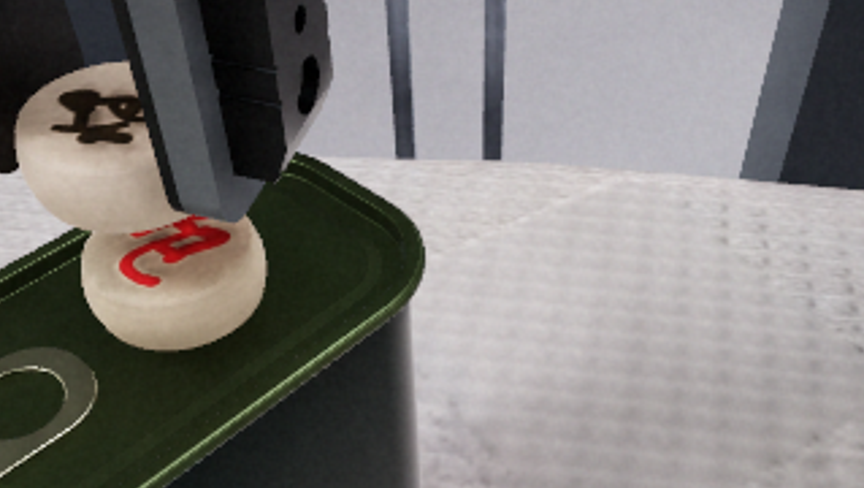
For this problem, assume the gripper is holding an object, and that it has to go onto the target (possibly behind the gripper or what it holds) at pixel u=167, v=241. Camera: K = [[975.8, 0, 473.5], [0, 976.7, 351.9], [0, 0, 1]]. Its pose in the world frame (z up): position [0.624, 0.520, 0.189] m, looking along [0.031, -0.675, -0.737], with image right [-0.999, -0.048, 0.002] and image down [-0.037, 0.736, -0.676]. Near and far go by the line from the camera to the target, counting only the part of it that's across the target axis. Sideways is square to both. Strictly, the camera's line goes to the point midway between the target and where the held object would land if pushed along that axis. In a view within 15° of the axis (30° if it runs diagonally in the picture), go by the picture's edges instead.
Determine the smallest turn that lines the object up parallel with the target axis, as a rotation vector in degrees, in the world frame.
[-1, 2, 0]

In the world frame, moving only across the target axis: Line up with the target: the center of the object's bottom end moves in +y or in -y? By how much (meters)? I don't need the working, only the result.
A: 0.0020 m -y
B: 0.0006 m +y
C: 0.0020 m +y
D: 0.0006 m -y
A
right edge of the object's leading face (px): (228, 158)
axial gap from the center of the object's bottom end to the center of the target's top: 0.0123 m

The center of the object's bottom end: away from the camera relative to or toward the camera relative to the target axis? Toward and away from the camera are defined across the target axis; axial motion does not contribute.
toward

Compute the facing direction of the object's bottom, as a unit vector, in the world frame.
[0.03, 0.01, -1.00]

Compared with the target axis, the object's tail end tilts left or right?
right

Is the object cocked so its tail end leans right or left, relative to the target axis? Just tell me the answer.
right
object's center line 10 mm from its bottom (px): (117, 109)
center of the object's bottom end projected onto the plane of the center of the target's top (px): (158, 251)
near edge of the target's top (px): (185, 297)
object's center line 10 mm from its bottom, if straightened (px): (114, 110)
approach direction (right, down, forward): [0.00, 0.68, 0.74]
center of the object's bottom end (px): (135, 178)
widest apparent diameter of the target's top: 177 px
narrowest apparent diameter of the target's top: 109 px
